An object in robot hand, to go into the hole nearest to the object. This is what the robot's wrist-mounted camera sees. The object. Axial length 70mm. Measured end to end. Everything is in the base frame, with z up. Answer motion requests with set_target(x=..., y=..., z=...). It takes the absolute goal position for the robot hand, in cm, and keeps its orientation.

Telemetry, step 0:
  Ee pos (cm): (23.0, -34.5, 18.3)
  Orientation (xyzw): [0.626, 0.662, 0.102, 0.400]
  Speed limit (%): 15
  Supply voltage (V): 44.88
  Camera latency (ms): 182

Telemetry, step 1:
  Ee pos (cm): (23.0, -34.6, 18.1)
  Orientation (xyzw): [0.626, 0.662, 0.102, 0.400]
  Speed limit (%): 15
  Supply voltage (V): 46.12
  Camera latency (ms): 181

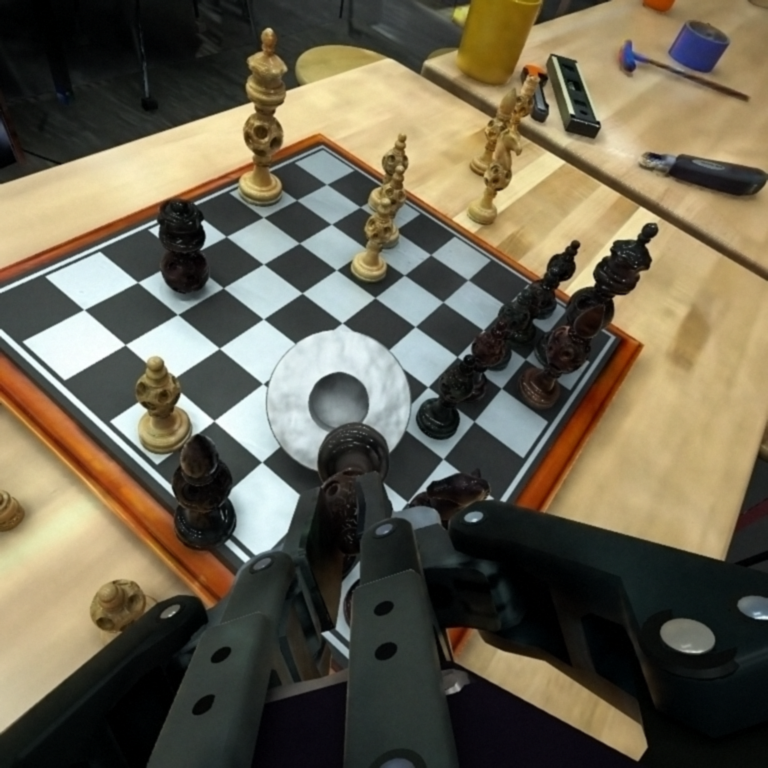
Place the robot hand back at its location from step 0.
set_target(x=23.0, y=-34.5, z=18.3)
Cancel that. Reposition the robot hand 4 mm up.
set_target(x=23.0, y=-34.6, z=18.5)
